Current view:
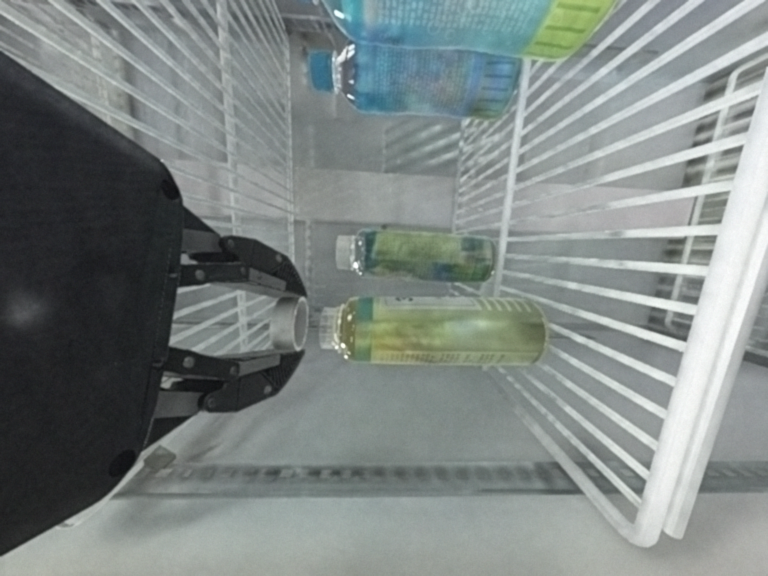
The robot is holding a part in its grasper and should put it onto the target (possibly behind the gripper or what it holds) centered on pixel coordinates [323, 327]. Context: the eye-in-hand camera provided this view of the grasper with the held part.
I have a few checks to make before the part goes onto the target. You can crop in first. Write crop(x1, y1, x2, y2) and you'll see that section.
crop(250, 240, 360, 350)
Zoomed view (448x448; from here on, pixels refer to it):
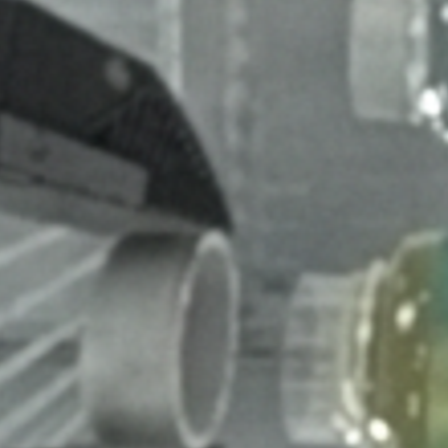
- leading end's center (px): x=209, y=339
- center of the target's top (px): x=300, y=355
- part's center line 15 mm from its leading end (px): x=125, y=337
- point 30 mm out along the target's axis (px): x=150, y=351
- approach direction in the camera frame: [1.00, 0.04, 0.05]
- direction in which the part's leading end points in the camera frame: [1.00, 0.04, 0.08]
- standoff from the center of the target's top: 13 mm
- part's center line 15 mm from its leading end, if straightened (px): x=126, y=337
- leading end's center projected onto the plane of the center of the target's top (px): x=279, y=341

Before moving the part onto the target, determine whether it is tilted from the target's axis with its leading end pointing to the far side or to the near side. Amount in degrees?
far side, 1°

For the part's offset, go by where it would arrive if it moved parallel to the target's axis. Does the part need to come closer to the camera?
No.

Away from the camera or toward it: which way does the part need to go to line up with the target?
away
